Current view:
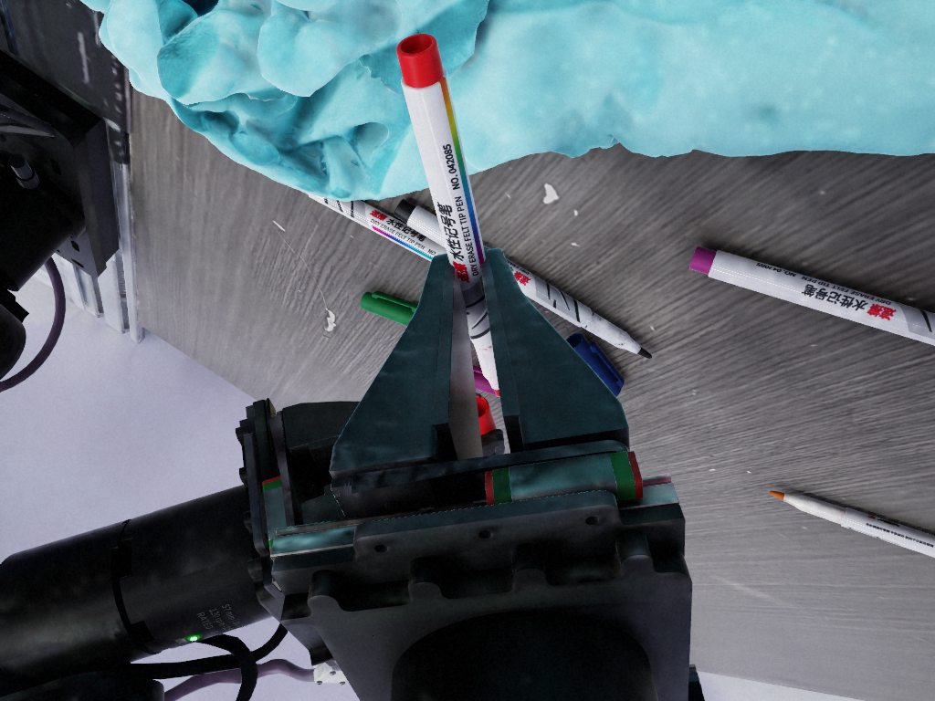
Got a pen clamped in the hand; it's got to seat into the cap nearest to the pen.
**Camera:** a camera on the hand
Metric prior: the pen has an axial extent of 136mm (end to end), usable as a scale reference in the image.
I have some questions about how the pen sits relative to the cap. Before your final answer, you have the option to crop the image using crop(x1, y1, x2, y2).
crop(450, 340, 570, 460)
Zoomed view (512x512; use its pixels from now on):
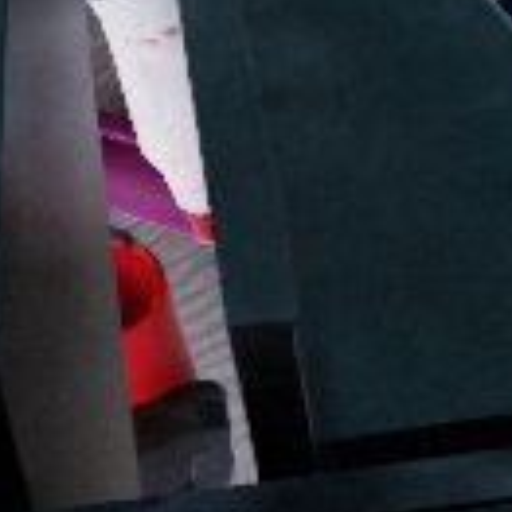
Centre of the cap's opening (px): (105, 287)
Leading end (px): (213, 238)
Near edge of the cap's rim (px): (116, 330)
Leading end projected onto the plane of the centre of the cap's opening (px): (222, 276)
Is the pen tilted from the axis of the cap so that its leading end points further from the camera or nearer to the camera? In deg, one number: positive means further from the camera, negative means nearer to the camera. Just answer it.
0.4
